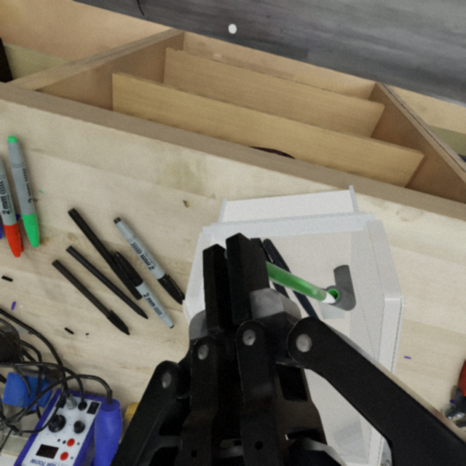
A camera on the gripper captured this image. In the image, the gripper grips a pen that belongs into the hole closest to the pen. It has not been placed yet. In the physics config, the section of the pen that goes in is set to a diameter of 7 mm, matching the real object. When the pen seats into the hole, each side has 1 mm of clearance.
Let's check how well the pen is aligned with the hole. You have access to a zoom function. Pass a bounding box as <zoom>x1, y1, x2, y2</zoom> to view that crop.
<zoom>290, 270, 390, 370</zoom>
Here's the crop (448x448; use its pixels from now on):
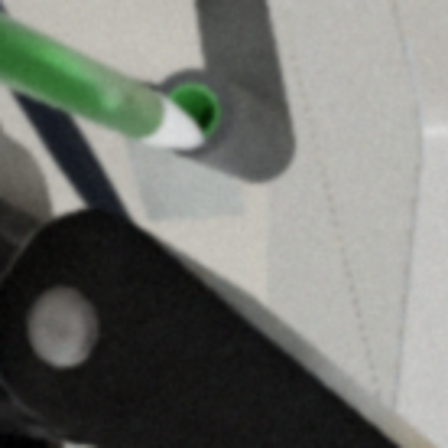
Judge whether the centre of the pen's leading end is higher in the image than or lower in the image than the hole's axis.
lower
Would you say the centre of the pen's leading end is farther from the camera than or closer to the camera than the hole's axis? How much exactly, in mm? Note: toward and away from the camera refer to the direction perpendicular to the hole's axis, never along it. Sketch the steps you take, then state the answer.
Leading end at [199, 140], hole at [191, 112]
Gap along the axis ≈ 16.6 mm
Pushed straight in, it lands at [229, 153]
Its miss has a component of 51.6 px closer to the camera
Scale that way ≈ 5.37 px/mm
Offset = 51.6 / 5.37 = 9.6 mm
Final answer: closer, 9.6 mm
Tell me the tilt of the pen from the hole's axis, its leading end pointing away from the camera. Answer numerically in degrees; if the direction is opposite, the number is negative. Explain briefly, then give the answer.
If it were straight, the pen would be seen about 20° from end-on
It's seen about 18° from end-on
Its tail end leans 20 - 18 = 2° closer to the camera, so its leading end points farther from the camera
Final answer: 2
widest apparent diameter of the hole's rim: 48 px
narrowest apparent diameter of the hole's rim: 46 px
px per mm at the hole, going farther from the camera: 5.3
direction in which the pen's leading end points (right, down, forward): [0.55, 0.30, 0.78]
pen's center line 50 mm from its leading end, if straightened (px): [89, 91]
